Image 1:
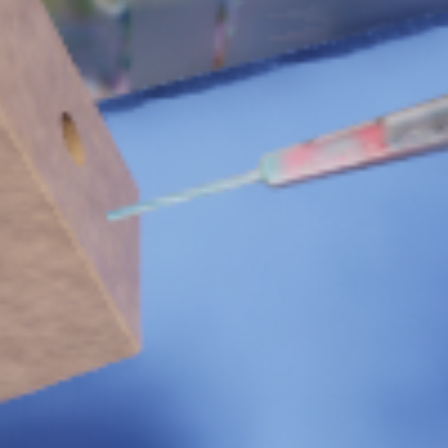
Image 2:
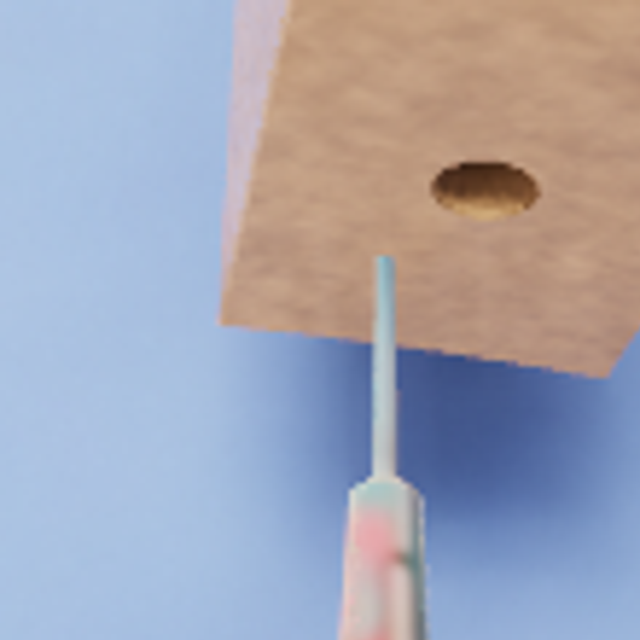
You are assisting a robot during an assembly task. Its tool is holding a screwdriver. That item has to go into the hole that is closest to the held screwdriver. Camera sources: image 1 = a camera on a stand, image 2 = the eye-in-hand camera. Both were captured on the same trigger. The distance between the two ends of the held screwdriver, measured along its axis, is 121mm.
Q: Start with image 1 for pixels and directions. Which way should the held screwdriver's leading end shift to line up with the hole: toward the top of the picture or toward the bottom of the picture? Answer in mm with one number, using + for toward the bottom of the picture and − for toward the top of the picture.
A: -10.1

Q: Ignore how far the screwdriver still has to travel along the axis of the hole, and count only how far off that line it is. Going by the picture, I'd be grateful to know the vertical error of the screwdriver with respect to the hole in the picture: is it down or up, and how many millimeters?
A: Down, 10.1 mm

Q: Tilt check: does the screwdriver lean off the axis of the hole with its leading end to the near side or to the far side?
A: near side

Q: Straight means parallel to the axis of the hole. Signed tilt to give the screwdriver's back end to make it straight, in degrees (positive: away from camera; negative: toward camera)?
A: -4°
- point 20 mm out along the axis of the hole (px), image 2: (491, 428)
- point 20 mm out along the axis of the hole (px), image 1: (235, 84)
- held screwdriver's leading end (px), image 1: (107, 217)
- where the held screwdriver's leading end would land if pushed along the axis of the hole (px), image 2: (385, 251)
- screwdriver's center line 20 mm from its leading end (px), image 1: (273, 170)
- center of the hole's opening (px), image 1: (72, 138)
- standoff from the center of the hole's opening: 0.8 mm

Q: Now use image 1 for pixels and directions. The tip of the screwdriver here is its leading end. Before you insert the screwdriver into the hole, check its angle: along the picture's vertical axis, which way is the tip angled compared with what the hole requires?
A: Up

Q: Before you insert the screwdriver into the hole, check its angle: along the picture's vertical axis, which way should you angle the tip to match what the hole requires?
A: Down
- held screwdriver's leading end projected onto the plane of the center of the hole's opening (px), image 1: (101, 219)
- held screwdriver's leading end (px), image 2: (385, 259)
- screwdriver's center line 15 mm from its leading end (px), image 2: (385, 439)
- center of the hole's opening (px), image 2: (485, 190)
